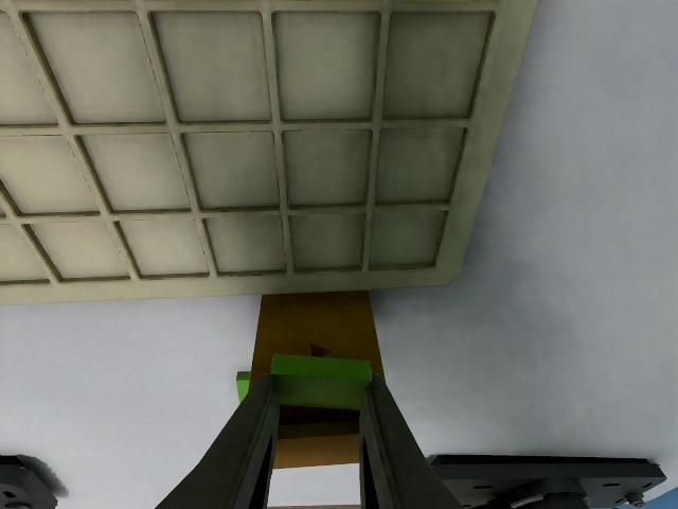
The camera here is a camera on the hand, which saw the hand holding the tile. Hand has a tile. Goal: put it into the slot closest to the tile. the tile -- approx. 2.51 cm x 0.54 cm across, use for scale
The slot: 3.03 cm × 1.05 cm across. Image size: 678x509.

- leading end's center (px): (320, 398)
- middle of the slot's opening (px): (318, 406)
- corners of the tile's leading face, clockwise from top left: (280, 387), (360, 392), (360, 410), (277, 405)
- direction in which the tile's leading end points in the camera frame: [-0.06, 0.63, 0.77]
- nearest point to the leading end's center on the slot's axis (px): (318, 398)
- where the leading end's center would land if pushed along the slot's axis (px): (320, 406)
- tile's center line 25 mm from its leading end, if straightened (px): (316, 348)
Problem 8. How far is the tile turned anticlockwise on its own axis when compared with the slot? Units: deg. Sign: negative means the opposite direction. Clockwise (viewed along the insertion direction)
-6
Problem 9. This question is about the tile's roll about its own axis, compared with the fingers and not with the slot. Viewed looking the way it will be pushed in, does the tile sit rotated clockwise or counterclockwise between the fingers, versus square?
clockwise
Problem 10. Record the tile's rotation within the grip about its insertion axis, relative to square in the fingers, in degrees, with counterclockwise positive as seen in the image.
-2°
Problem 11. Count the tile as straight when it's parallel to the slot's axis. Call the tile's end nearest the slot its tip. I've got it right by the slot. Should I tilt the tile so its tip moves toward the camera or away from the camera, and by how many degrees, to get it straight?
Tip toward the camera, 13°
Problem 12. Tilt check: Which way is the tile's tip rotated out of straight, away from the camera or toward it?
The tip is rotated 13° away from the camera.
